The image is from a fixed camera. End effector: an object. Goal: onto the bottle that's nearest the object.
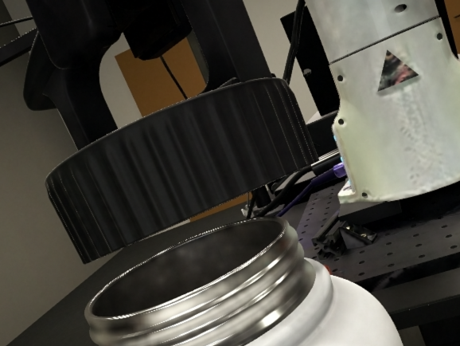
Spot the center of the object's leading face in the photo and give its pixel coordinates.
(204, 211)

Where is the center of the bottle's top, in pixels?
(186, 260)

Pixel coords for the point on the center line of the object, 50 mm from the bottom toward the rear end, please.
(126, 39)

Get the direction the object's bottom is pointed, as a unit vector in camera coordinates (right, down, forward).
[0.40, 0.91, 0.08]

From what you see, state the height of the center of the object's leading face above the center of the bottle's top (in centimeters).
0.92 cm

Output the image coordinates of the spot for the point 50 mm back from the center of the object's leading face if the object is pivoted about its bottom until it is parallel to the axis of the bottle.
(124, 30)

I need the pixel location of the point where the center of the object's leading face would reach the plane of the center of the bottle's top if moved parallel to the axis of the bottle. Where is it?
(217, 241)

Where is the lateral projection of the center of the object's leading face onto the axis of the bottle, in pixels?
(172, 229)

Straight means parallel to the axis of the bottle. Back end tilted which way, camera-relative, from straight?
Away from the camera.

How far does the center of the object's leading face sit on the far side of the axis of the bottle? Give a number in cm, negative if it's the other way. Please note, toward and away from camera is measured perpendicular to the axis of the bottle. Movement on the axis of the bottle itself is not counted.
0.53

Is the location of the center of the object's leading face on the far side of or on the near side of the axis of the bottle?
far side

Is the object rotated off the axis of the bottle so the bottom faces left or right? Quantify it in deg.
0 degrees
